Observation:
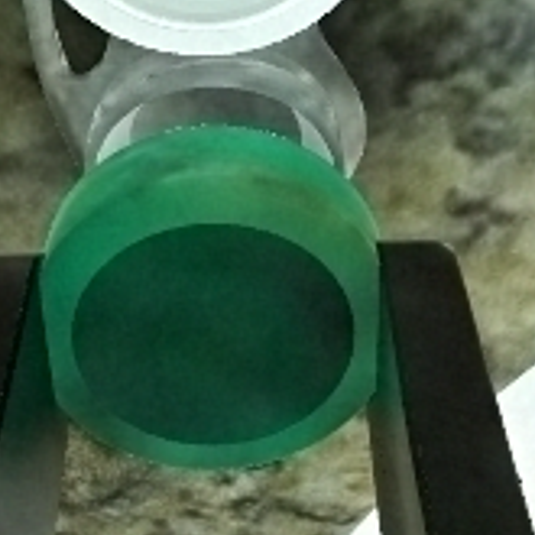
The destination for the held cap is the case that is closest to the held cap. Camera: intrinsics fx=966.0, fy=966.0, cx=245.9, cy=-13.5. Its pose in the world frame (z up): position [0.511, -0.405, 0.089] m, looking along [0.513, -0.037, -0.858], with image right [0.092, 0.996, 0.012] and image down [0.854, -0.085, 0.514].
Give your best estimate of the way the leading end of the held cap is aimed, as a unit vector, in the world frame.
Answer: [0.14, -0.03, -0.99]

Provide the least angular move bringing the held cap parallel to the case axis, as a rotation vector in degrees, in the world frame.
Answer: [2, 8, 0]

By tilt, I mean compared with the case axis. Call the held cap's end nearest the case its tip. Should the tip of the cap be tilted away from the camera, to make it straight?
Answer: No

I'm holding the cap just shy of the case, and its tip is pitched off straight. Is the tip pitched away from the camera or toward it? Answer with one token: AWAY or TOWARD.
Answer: AWAY

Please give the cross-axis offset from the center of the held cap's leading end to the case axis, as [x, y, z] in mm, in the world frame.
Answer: [0.1, -0.1, 0.0]

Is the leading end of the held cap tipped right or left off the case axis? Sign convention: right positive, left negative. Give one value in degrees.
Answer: -1

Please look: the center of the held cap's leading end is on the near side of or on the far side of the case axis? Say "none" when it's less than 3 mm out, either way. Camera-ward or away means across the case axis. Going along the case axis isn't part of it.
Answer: none
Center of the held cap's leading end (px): x=214, y=269
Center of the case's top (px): x=214, y=184
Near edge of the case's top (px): x=217, y=76
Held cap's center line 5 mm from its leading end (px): x=213, y=306
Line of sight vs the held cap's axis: 39 degrees
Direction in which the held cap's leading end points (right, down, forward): [-0.03, -0.38, 0.92]

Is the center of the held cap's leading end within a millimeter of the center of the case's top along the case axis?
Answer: No
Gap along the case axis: 11.5 mm
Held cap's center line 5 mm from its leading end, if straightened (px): x=213, y=313
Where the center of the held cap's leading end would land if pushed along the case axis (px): x=216, y=182
